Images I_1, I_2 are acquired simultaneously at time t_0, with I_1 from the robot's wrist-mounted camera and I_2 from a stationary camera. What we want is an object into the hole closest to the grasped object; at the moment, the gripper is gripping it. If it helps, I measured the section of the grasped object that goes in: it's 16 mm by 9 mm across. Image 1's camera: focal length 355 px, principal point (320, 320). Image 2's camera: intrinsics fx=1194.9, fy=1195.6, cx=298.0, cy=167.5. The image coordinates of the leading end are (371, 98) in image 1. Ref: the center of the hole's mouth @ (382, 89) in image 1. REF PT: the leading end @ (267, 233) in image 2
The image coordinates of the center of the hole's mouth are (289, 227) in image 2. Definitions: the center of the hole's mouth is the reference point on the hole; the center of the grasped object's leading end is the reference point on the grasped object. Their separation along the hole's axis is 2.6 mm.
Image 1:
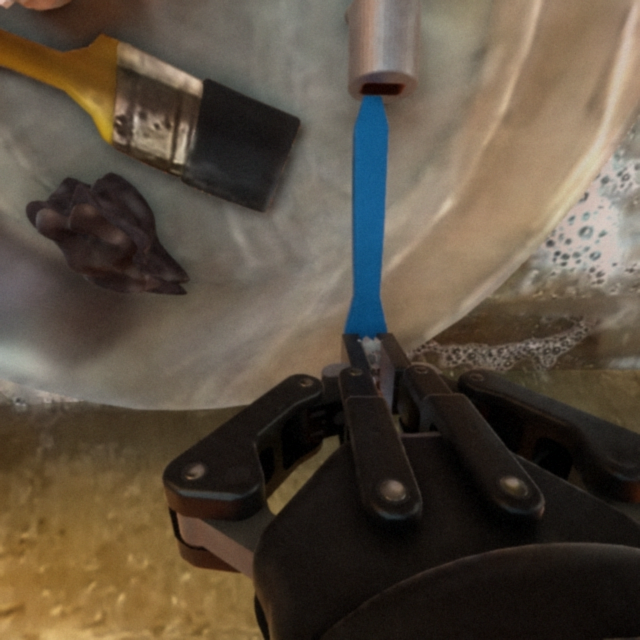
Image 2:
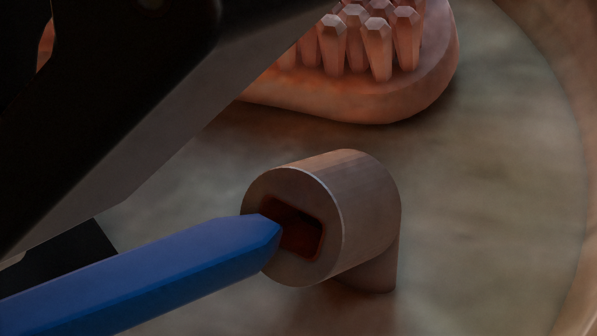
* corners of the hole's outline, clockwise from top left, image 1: (363, 82), (405, 83), (398, 95), (360, 94)
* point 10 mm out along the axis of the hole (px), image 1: (381, 114)
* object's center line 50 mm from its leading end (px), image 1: (368, 214)
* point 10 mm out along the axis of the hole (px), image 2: (267, 236)
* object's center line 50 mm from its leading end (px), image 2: (135, 286)
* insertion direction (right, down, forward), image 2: [0.53, -0.16, 0.83]
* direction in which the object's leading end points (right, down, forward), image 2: [0.53, -0.18, 0.83]
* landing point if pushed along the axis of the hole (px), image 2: (273, 231)
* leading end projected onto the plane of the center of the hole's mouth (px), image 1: (371, 92)
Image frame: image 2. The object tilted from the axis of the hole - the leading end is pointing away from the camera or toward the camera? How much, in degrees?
0°
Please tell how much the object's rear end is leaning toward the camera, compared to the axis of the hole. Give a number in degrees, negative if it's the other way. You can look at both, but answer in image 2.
0
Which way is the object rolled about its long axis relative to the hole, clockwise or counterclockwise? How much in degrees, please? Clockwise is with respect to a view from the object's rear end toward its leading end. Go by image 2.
clockwise, 1°
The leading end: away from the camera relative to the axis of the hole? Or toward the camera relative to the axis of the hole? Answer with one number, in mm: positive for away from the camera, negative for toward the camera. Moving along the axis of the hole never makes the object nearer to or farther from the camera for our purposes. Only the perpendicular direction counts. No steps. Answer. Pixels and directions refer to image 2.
5.0
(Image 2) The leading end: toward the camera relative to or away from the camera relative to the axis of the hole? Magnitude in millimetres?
away, 5.0 mm
